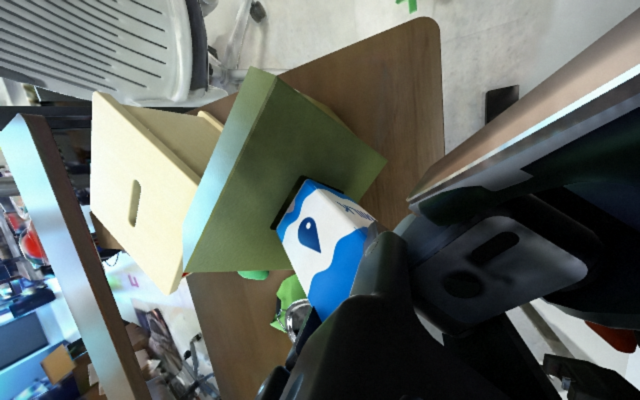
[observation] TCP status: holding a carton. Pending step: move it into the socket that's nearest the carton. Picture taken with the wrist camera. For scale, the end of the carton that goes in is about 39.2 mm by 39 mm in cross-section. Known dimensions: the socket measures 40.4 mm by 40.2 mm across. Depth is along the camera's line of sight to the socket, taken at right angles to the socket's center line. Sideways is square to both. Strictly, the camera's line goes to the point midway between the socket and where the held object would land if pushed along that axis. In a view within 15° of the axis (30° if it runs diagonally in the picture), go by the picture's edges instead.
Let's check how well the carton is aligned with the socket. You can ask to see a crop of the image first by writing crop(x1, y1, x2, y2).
crop(250, 130, 420, 300)
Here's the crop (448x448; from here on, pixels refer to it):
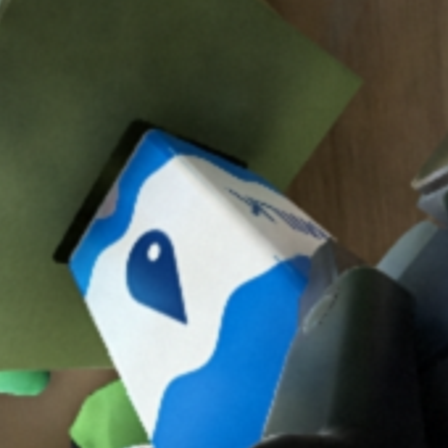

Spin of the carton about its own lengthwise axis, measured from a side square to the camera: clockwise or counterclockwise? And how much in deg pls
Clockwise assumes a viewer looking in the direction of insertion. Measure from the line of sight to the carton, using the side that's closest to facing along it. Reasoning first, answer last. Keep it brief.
Across its leading end, its midline runs from (127, 275) to (205, 152)
Square to the camera, that would run from (104, 264) to (224, 169)
So it's rolled about 26° counterclockwise
Answer: counterclockwise, 26°

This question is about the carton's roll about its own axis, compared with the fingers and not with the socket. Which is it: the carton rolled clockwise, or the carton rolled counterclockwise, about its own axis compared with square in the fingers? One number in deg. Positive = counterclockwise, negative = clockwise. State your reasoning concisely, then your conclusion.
Across its leading end, its midline runs from (127, 275) to (205, 152)
Square in the fingers, that would run from (125, 275) to (207, 153)
So it's rolled about 2° counterclockwise
Answer: 2

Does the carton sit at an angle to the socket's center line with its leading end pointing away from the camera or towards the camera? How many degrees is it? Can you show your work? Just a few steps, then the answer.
If it were straight, the carton would be seen about 49° from end-on
It's seen about 44° from end-on
Its rear end leans 49 - 44 = 5° towards the camera, so its leading end points away from the camera
Answer: away, 5°

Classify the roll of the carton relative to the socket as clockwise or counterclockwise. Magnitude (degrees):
clockwise, 1°
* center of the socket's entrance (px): (155, 209)
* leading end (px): (165, 216)
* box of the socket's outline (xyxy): [47, 116, 251, 278]
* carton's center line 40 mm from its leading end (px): (256, 330)
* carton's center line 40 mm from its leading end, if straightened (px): (259, 338)
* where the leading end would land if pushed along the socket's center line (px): (161, 210)
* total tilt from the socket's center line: 5°
